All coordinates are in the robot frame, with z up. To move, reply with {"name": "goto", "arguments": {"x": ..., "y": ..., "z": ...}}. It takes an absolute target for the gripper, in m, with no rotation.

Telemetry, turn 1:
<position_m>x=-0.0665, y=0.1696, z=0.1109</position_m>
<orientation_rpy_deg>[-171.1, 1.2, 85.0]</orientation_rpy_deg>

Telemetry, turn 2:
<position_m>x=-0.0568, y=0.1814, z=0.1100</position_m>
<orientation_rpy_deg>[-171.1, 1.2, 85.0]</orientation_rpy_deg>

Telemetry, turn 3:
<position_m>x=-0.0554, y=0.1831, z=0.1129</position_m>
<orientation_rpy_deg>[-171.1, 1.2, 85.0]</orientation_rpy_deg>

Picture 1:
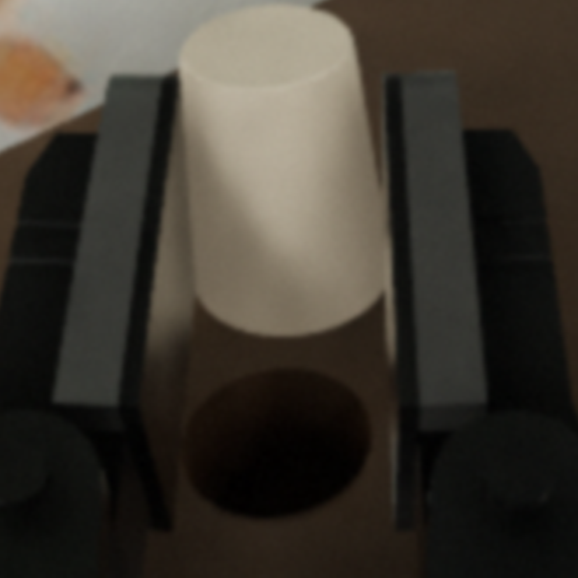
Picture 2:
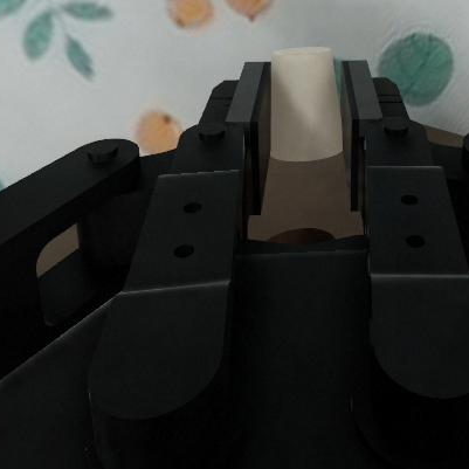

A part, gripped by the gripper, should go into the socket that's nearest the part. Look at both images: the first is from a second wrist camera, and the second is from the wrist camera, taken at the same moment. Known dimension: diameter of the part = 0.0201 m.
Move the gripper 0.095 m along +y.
{"name": "goto", "arguments": {"x": -0.0554, "y": 0.2781, "z": 0.1129}}
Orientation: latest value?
[-171.1, 1.2, 85.0]
